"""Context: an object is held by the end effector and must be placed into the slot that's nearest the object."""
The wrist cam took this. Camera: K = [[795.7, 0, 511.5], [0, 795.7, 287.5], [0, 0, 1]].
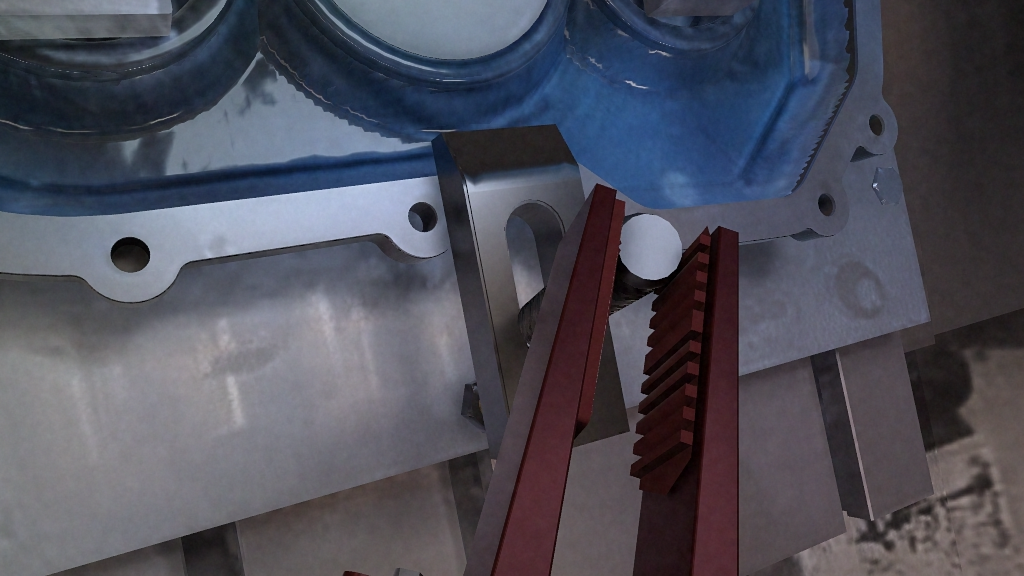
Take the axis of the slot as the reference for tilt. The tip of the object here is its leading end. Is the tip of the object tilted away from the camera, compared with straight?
Yes

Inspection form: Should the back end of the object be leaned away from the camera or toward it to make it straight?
The back end should be leaned 13° away from the camera.

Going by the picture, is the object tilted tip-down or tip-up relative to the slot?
tip-down

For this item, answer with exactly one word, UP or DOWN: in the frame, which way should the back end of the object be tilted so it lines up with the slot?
DOWN

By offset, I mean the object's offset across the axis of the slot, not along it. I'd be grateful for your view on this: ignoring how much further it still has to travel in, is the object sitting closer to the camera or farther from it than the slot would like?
closer

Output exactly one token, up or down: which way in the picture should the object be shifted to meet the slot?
up

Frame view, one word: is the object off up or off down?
down
